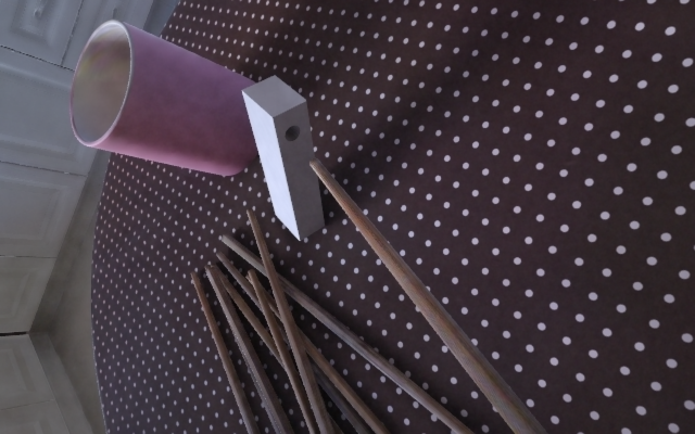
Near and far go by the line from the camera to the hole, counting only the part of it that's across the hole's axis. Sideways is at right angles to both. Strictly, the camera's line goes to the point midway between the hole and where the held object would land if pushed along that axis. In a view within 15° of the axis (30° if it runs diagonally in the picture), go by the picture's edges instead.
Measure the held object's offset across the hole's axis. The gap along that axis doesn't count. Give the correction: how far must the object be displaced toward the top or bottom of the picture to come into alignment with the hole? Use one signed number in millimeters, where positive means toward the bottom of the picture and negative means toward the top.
-4 mm
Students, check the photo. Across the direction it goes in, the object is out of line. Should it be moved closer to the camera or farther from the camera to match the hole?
Farther
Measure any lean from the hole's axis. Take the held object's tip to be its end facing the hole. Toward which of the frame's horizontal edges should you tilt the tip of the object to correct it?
Toward the bottom edge
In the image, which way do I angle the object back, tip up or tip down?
Tip down
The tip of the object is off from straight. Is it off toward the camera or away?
away
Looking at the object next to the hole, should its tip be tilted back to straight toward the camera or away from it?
Its tip should be tilted back toward the camera.
